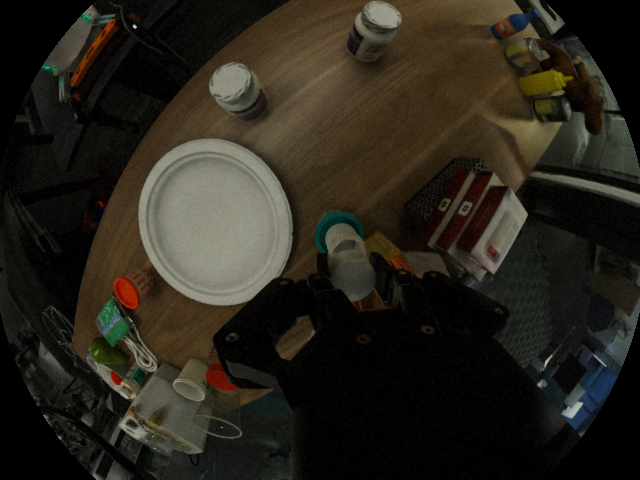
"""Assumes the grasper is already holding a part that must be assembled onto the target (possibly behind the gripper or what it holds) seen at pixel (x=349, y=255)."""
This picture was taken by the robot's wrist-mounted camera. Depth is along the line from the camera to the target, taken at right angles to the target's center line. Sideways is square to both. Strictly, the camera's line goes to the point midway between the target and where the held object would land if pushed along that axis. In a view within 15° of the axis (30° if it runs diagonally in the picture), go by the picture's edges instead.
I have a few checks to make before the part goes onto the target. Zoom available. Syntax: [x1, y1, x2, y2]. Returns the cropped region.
[290, 200, 390, 300]
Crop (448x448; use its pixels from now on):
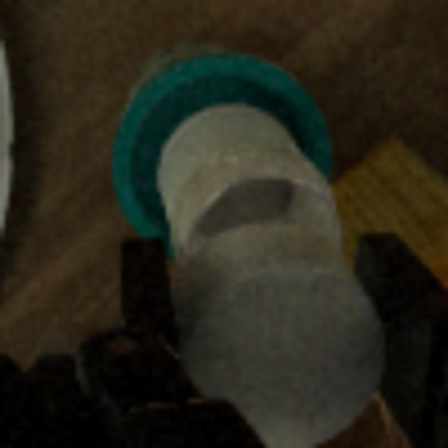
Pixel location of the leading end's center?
[263, 312]
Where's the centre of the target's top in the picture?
[265, 249]
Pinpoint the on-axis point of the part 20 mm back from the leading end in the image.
[286, 368]
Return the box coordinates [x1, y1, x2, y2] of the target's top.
[185, 173, 342, 321]
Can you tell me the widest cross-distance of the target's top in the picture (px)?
159 px
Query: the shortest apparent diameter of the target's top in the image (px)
143 px
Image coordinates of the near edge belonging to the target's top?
[233, 180]
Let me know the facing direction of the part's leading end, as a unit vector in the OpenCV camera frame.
[-0.06, -0.30, 0.95]
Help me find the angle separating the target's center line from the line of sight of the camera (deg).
24.7 degrees
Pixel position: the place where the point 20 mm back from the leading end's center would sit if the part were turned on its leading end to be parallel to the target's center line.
[287, 369]
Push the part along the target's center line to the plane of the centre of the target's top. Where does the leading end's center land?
[243, 267]
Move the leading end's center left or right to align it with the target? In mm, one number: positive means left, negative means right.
-5
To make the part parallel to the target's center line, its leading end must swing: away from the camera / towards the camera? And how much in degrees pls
towards, 0.9 degrees
